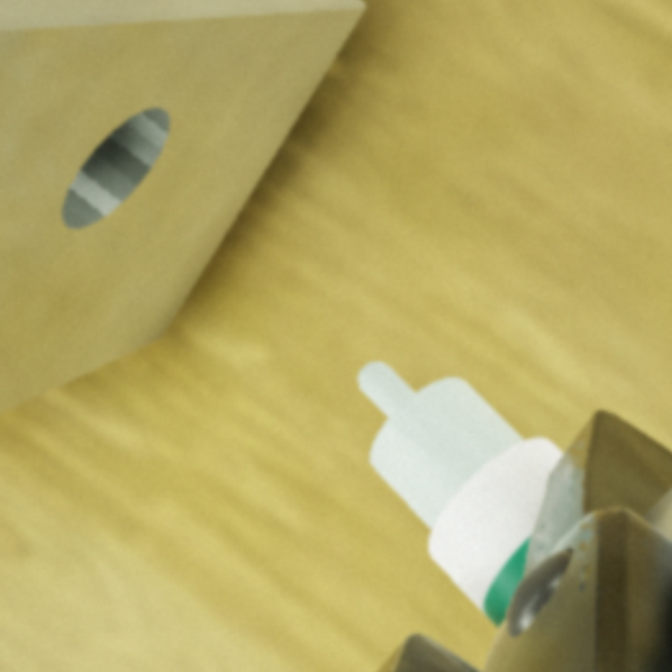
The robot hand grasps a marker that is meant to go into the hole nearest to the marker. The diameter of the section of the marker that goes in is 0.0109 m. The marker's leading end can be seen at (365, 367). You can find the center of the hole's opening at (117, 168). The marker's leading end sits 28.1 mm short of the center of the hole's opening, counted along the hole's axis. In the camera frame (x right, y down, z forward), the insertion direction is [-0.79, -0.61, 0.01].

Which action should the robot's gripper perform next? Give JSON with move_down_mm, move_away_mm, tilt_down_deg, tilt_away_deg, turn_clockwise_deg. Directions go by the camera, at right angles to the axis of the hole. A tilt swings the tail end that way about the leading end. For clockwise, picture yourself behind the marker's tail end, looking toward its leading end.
{"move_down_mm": -0.4, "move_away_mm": -2.2, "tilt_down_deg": -7, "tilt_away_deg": 20, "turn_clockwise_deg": 0}

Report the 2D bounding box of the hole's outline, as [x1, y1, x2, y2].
[62, 107, 169, 228]

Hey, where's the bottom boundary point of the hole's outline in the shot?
(67, 227)

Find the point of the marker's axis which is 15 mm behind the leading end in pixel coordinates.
(471, 478)

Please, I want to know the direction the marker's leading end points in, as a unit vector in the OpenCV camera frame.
[-0.68, -0.64, 0.35]

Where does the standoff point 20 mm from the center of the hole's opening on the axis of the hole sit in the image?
(293, 306)

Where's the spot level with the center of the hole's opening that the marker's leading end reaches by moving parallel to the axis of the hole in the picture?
(121, 178)
